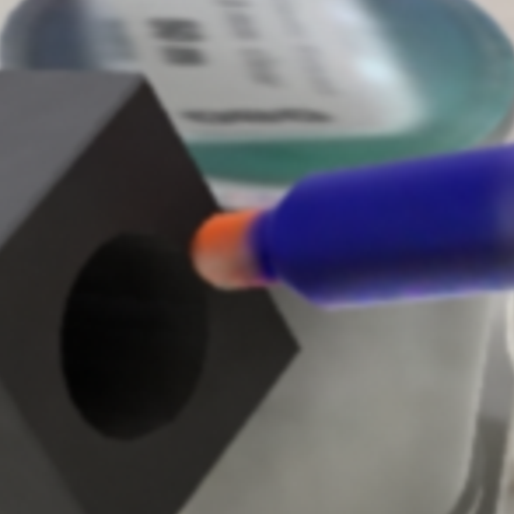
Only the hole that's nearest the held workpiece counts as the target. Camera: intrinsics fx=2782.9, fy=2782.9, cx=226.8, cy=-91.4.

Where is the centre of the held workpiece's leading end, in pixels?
[209, 253]

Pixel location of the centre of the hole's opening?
[136, 335]

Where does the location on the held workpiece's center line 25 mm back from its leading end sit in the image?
[467, 223]

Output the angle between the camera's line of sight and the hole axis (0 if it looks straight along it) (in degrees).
45°

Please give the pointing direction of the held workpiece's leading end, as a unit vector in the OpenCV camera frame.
[-0.73, 0.16, 0.67]

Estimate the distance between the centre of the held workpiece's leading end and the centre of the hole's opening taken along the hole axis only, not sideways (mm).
3.0 mm

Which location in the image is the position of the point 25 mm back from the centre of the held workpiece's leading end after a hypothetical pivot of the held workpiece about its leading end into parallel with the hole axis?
[470, 274]

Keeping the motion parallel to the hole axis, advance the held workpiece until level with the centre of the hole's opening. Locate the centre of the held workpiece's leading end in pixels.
[180, 250]

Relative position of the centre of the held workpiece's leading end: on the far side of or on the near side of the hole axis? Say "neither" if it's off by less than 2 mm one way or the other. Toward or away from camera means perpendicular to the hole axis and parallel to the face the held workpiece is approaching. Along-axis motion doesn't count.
Far side

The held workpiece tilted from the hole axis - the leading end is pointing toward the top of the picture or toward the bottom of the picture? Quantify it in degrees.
Down, 8°
